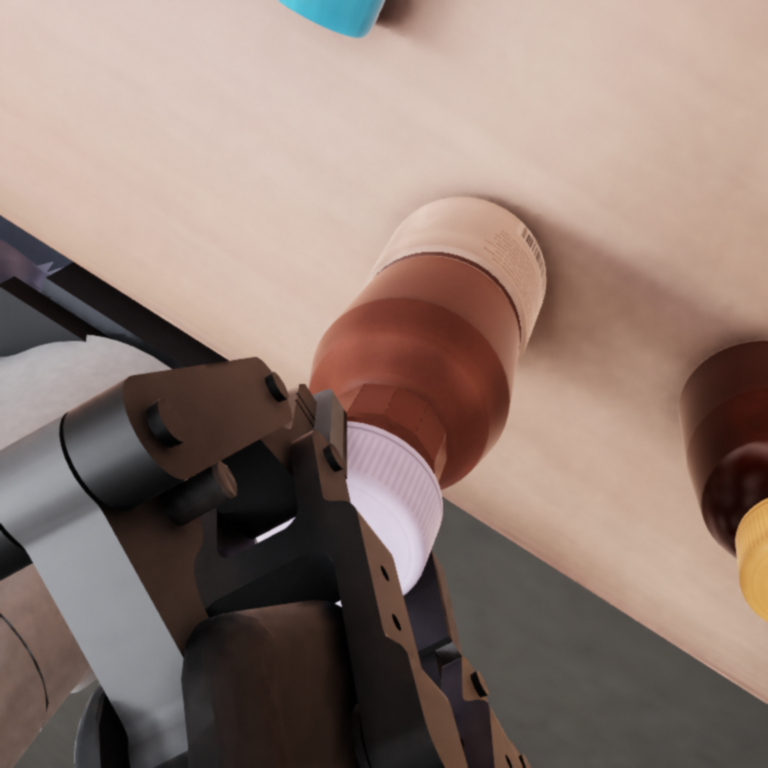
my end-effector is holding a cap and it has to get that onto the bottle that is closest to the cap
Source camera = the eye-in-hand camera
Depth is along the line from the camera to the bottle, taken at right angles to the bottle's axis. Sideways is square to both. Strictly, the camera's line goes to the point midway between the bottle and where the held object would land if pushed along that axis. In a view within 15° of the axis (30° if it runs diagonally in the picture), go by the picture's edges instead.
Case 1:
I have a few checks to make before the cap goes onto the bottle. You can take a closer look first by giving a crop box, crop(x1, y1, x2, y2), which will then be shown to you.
crop(200, 300, 500, 600)
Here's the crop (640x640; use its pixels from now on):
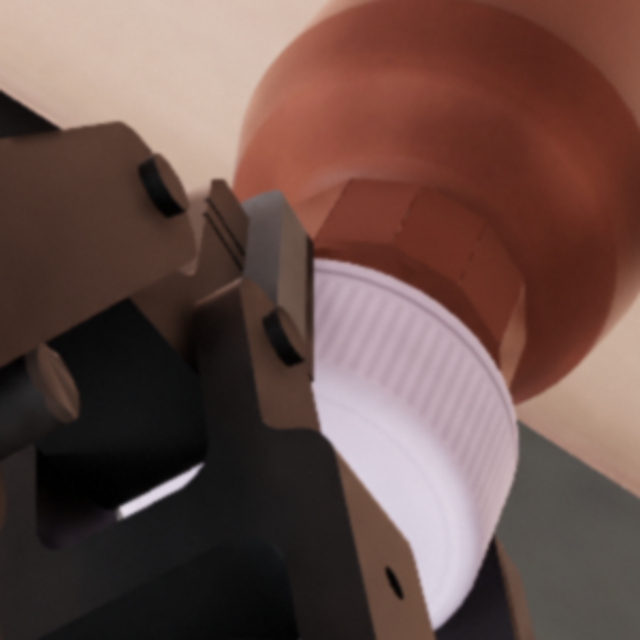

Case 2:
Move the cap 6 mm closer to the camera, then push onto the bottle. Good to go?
Not yet. That move goes the wrong way. Move the cap 6 mm farther from the camera. Then push it straight on.
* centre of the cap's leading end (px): (341, 409)
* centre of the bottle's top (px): (361, 362)
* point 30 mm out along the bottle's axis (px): (285, 516)
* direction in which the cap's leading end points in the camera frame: [0.26, -0.48, 0.84]
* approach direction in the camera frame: [0.26, -0.46, 0.85]
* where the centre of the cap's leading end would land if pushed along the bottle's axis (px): (380, 330)
